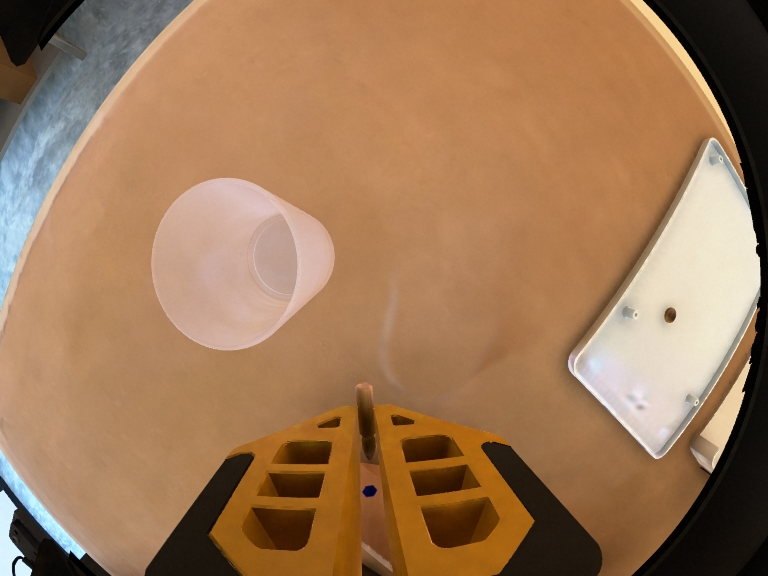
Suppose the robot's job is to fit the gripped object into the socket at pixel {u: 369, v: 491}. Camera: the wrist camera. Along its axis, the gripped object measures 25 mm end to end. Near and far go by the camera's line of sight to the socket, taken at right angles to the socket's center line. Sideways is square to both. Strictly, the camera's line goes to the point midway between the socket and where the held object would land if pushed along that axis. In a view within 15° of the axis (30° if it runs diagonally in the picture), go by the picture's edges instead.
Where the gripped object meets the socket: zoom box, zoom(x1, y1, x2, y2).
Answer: zoom(310, 336, 550, 576)
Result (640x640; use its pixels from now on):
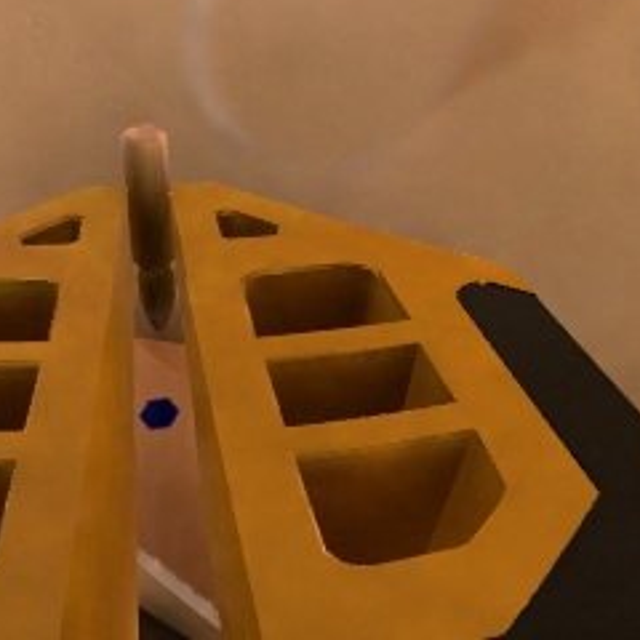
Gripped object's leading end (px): (160, 326)
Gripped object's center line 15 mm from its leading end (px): (150, 216)
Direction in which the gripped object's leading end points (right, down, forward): [0.05, 0.97, 0.24]
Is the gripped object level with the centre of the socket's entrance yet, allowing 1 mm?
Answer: No
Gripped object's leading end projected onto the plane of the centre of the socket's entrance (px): (216, 451)
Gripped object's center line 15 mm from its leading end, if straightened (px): (125, 244)
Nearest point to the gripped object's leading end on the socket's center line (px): (94, 284)
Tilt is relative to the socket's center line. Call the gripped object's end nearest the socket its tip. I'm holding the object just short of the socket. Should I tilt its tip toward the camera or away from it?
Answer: Away from the camera.
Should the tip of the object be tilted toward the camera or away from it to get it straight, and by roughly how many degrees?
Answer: Away from the camera, 11°
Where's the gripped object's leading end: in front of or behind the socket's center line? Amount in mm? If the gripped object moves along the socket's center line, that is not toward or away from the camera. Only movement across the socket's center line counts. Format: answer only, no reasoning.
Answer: 9.4 mm in front
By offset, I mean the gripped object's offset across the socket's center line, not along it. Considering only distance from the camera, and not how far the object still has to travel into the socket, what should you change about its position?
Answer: Move it farther from the camera
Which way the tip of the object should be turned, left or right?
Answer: It should be turned to the right.
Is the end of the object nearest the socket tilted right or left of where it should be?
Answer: left
